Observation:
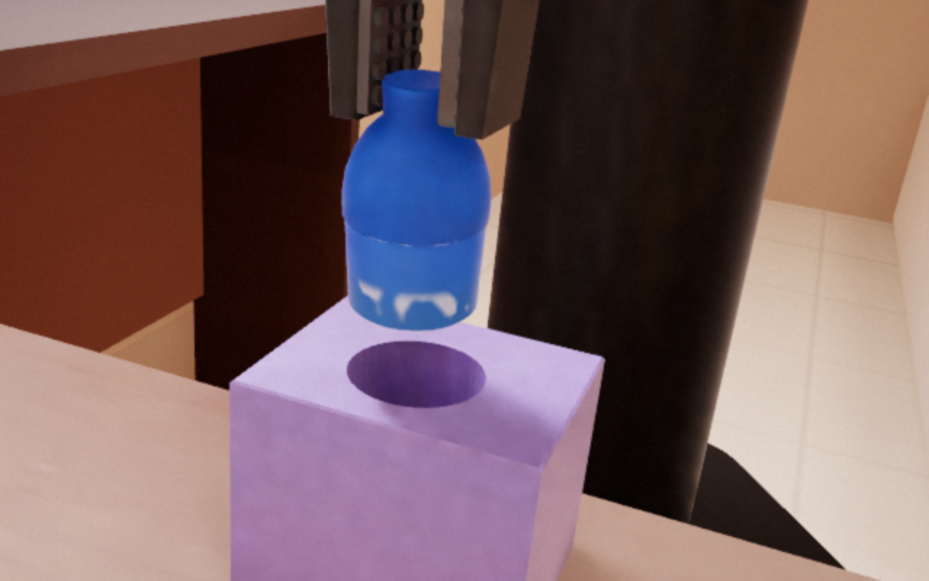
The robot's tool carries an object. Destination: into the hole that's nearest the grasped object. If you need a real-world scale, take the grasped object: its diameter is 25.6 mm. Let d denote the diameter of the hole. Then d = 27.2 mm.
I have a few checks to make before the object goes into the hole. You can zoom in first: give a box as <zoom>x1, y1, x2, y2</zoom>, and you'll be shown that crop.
<zoom>90, 10, 650, 570</zoom>
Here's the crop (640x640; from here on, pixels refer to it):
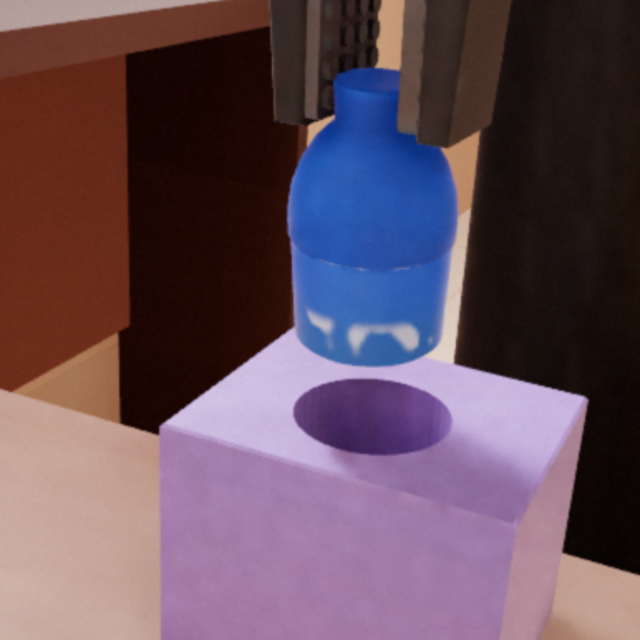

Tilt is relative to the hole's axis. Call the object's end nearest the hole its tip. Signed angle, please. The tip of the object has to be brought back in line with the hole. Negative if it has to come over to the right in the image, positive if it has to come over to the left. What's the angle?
2°

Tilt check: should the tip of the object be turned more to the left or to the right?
left

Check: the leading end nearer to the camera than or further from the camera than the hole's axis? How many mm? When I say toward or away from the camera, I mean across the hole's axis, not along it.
nearer, 5.4 mm

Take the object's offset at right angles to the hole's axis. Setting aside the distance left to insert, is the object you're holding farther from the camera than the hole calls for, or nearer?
Nearer

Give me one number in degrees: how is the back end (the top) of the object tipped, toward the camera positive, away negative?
+5°

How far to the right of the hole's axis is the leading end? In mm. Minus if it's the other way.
-1.8

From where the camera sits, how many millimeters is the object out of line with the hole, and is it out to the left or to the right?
1.8 mm, to the left

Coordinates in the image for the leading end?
(369, 332)

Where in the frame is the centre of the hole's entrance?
(373, 414)

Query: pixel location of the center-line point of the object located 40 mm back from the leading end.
(378, 85)

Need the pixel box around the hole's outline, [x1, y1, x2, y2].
[293, 378, 452, 455]

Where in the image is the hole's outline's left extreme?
(293, 408)

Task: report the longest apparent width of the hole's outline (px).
159 px

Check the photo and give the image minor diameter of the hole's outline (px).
76 px

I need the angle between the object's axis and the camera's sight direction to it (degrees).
61 degrees

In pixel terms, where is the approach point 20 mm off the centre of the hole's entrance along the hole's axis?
(382, 306)

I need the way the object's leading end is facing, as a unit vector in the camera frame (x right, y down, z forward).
[-0.06, 0.88, 0.48]

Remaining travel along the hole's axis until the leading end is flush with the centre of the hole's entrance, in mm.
17.6 mm

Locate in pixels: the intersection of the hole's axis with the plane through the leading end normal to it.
(381, 319)

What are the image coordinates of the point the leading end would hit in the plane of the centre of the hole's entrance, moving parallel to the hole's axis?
(361, 428)
